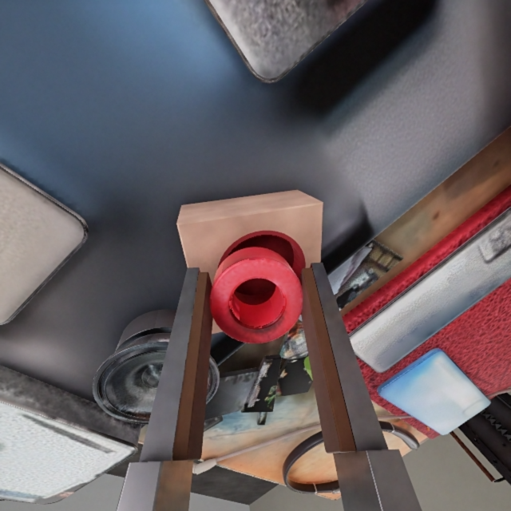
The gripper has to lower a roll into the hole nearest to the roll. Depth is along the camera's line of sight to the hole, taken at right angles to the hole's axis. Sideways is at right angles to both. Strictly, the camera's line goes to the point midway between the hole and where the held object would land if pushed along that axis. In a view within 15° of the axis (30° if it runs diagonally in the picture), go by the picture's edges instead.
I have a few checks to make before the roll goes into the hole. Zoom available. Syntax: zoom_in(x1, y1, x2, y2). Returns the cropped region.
zoom_in(120, 140, 320, 340)
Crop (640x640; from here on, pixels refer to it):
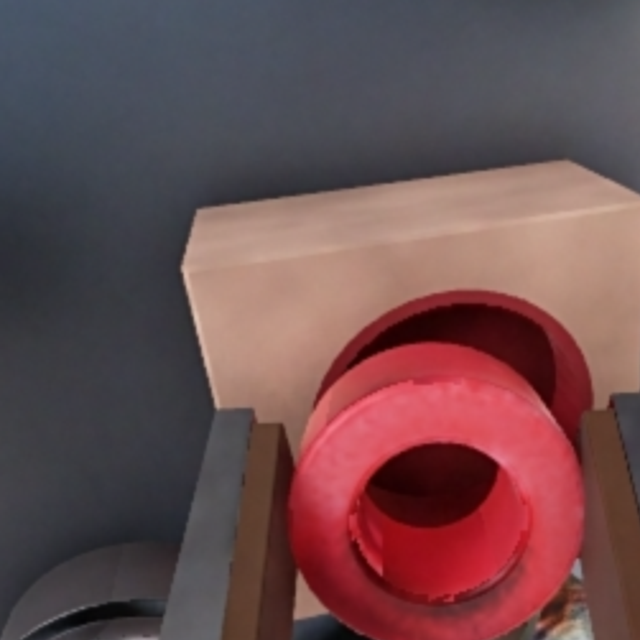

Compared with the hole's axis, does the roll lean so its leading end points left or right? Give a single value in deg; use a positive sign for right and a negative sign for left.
4

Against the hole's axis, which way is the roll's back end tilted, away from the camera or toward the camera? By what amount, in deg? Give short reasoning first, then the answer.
If it were straight, the roll would be seen about 35° from end-on
It's seen about 23° from end-on
Its back end leans 35 - 23 = 12° toward the camera, so its leading end points away from the camera
Answer: Toward, 12 degrees

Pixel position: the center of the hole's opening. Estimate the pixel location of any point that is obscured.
(456, 427)

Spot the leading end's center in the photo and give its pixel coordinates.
(429, 464)

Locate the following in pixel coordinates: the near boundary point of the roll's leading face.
(380, 350)

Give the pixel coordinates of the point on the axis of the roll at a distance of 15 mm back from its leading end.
(439, 522)

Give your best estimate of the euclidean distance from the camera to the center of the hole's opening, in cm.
9.9 cm

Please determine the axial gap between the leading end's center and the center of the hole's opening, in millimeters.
7.0 mm

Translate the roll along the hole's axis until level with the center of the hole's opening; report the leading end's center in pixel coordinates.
(418, 435)

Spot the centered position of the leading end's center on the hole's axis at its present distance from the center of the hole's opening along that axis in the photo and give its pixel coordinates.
(470, 455)

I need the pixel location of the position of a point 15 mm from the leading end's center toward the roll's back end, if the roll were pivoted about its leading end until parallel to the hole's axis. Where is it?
(459, 541)
